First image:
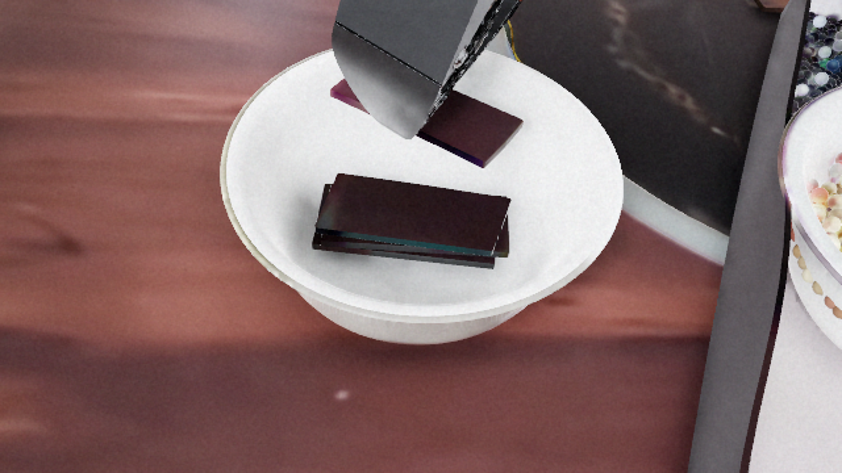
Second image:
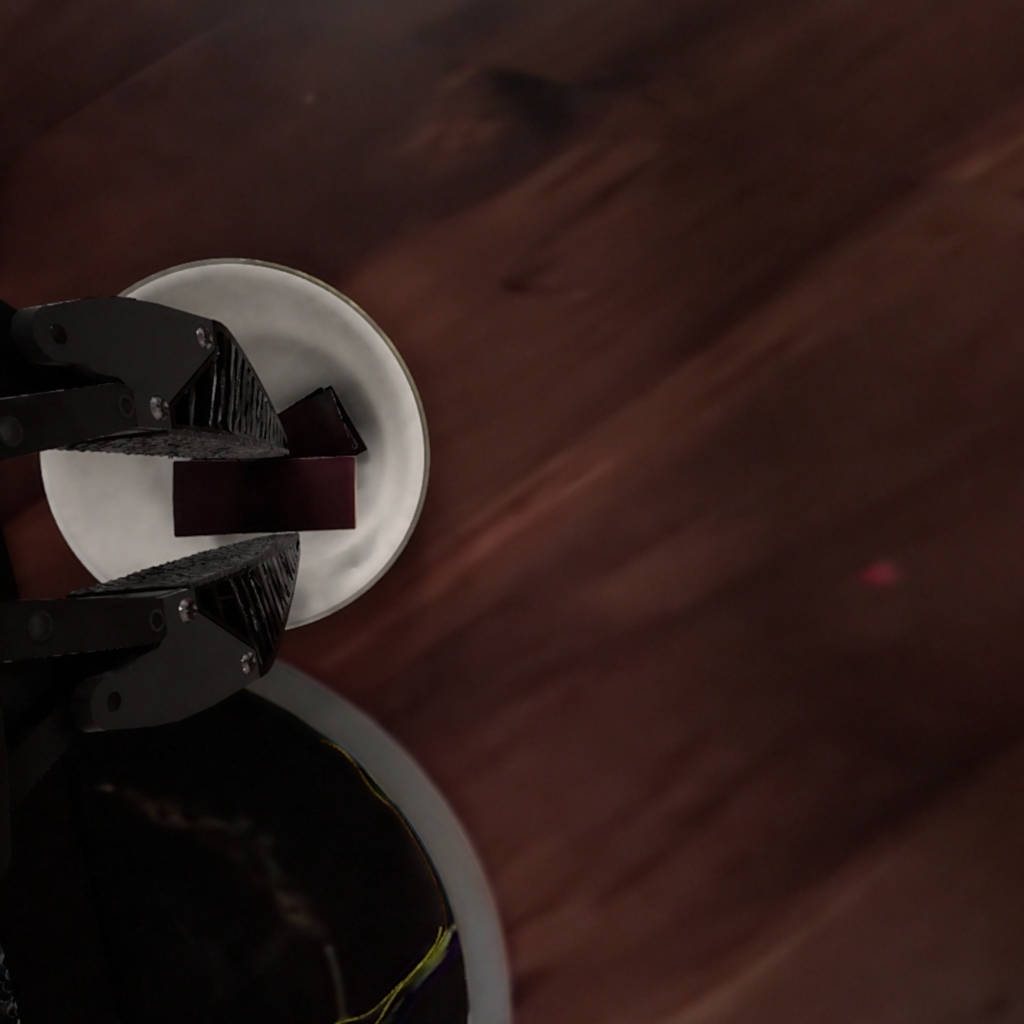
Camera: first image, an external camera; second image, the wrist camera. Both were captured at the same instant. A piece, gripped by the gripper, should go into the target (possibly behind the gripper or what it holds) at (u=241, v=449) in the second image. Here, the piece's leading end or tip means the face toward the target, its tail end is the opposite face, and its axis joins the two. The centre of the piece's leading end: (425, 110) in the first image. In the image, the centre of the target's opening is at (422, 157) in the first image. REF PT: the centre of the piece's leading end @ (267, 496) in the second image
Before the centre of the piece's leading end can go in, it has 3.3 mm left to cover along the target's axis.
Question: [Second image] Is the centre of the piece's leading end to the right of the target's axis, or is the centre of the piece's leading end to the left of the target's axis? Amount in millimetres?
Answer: right, 8 mm
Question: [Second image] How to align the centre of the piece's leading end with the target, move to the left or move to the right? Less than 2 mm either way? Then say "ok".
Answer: left
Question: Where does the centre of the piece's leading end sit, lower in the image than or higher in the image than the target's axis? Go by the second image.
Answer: lower
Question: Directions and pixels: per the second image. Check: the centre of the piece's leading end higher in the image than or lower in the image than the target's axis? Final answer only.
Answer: lower
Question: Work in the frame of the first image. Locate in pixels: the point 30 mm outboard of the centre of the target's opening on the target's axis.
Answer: (429, 69)
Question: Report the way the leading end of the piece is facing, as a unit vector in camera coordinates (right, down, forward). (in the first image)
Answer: [-0.07, 0.65, 0.76]
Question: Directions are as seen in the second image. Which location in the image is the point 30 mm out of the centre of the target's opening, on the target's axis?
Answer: (208, 446)
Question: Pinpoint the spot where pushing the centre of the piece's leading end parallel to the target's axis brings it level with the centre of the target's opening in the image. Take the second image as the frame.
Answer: (270, 495)
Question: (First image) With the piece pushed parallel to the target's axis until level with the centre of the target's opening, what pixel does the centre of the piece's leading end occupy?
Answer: (424, 119)
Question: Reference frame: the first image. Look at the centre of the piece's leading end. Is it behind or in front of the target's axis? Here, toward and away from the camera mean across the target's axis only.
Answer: behind
